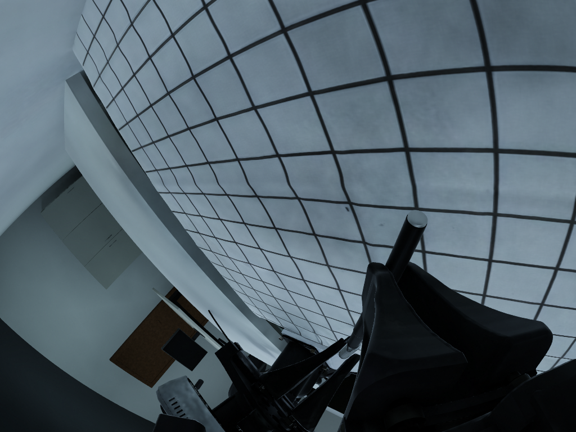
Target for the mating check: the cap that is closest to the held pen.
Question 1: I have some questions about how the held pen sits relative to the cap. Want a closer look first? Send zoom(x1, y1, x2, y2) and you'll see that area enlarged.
zoom(280, 300, 380, 400)
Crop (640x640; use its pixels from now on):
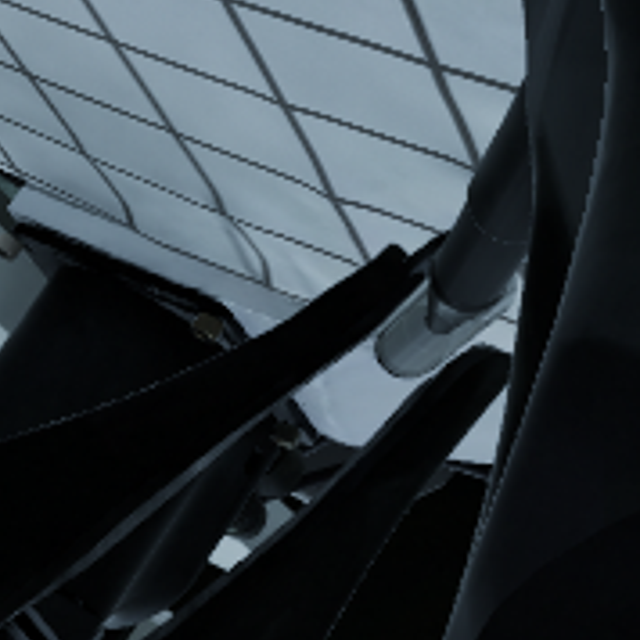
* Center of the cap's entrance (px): (477, 282)
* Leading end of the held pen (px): (440, 321)
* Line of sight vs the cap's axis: 18°
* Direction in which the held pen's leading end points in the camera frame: [-0.01, 0.71, 0.70]
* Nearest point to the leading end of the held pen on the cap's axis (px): (486, 274)
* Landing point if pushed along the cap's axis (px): (432, 329)
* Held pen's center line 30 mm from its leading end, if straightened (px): (505, 262)
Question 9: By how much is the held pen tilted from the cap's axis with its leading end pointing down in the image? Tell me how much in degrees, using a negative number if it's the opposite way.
7
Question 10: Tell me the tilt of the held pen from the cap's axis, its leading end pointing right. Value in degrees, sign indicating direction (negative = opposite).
0
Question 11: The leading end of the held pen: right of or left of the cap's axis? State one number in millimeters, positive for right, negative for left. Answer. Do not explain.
-6
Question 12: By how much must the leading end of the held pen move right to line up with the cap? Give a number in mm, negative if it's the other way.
6
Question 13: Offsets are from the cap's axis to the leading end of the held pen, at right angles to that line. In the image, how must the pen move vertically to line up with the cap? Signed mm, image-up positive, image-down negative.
+5 mm
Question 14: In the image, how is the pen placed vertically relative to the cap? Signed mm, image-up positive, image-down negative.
-5 mm
